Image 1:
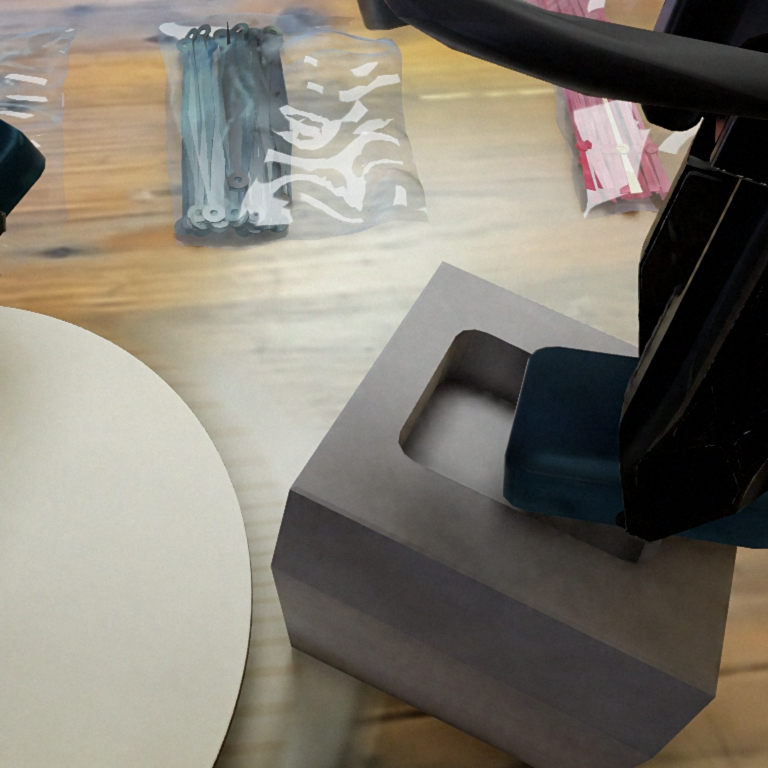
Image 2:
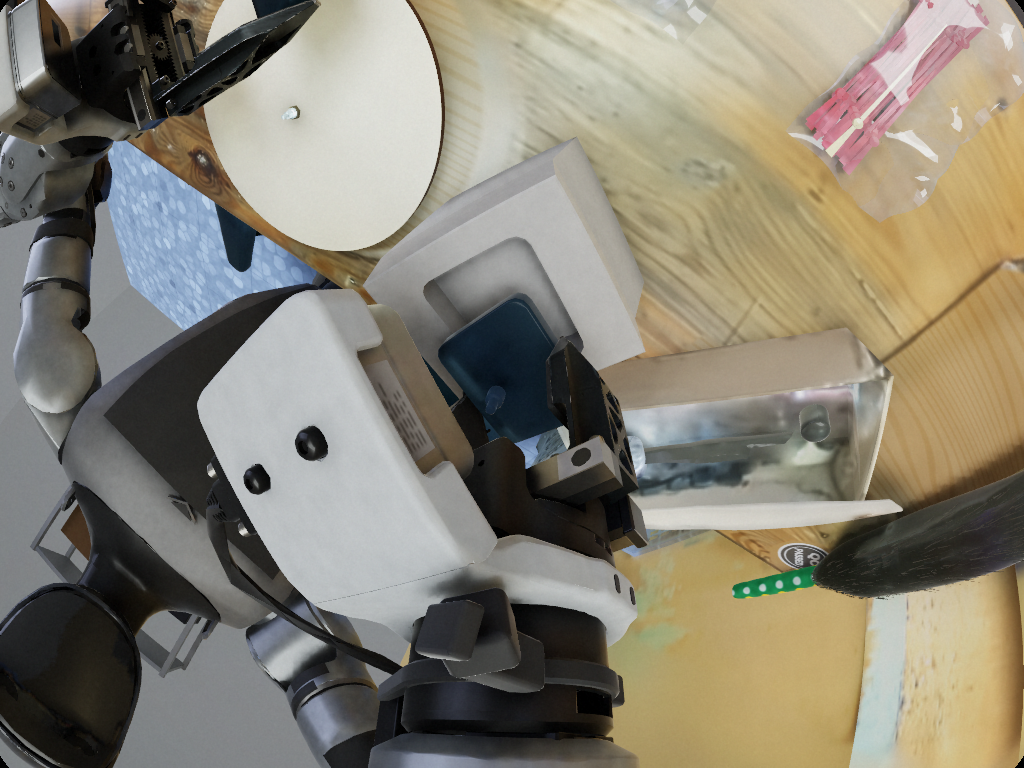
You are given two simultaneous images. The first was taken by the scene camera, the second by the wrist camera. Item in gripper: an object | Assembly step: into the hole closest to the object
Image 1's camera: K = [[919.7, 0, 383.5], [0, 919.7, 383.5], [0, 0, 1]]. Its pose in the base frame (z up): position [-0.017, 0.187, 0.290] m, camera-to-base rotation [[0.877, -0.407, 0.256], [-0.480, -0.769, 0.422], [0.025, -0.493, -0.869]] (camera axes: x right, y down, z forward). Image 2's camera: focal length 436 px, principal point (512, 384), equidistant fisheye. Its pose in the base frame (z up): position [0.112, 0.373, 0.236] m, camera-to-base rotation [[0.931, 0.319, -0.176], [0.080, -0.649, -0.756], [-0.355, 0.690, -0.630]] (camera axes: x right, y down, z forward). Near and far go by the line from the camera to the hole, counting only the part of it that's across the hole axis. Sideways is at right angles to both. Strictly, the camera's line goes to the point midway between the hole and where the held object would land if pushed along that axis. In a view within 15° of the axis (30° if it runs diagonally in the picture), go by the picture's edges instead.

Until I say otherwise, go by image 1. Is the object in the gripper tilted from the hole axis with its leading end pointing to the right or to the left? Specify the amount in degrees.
16° right

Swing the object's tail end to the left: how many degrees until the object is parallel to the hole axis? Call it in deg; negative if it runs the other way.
-16

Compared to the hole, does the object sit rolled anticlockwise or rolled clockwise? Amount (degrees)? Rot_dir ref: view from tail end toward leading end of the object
7° anticlockwise

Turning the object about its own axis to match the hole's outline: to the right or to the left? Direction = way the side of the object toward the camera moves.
Left

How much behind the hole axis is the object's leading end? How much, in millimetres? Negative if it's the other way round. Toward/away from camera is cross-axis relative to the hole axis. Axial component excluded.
-2.2

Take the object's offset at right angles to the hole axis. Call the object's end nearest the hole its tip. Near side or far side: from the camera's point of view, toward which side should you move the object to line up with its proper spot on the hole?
Far side
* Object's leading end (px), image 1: (651, 457)
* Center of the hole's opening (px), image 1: (555, 438)
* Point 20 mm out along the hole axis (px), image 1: (587, 379)
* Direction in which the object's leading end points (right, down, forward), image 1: [0.02, 0.80, 0.60]
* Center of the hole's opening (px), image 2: (507, 318)
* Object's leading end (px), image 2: (519, 370)
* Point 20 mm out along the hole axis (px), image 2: (505, 346)
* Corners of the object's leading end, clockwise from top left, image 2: (438, 343), (522, 286), (598, 397), (515, 441)
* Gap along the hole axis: 11.5 mm
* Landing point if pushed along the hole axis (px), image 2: (520, 354)
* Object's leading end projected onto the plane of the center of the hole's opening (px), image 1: (630, 489)

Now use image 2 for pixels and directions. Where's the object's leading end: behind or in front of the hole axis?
Behind

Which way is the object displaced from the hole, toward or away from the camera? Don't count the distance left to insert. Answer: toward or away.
away

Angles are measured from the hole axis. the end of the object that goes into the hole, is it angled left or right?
right

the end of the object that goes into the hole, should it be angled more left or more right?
left
